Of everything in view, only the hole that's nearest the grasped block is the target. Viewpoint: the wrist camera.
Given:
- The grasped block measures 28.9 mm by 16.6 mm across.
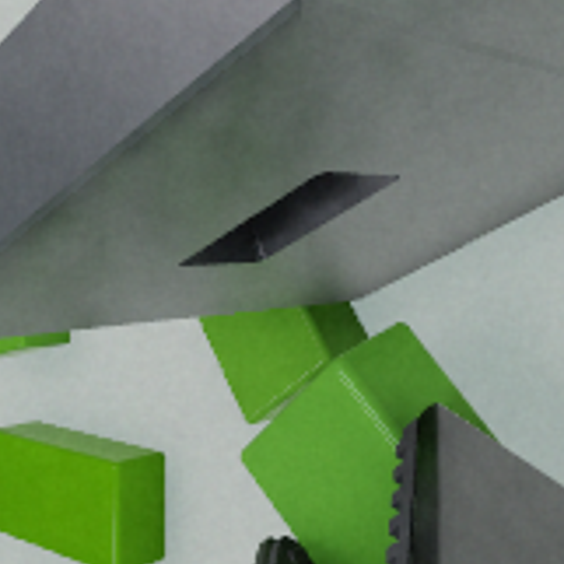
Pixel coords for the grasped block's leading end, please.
(317, 387)

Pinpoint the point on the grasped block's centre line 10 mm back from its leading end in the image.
(359, 443)

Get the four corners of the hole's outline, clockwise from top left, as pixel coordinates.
(175, 266), (321, 171), (403, 176), (260, 262)

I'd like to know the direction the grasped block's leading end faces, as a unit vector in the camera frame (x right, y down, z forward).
[-0.60, -0.77, 0.20]

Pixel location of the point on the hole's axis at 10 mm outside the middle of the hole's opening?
(310, 289)

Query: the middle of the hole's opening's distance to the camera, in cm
13.0 cm

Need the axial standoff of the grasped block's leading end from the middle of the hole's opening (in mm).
21.7

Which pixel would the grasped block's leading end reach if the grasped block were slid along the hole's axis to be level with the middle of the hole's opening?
(270, 250)

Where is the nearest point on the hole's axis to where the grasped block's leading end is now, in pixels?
(339, 370)

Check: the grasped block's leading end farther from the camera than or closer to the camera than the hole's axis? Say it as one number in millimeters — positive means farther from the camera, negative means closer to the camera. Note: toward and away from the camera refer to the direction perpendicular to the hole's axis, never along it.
11.3

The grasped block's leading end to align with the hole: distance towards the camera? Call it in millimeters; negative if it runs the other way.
11.3

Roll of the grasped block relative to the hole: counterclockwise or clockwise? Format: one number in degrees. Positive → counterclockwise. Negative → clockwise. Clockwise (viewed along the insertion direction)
6.9

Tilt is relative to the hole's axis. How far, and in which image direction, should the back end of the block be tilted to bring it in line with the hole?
18.0° to the left

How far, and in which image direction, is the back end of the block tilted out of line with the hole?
18.0° to the right

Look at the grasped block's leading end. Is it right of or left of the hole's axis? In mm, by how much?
3.6 mm left

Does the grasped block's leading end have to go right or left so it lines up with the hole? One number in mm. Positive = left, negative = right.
-3.6

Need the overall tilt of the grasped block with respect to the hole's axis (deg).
18.0
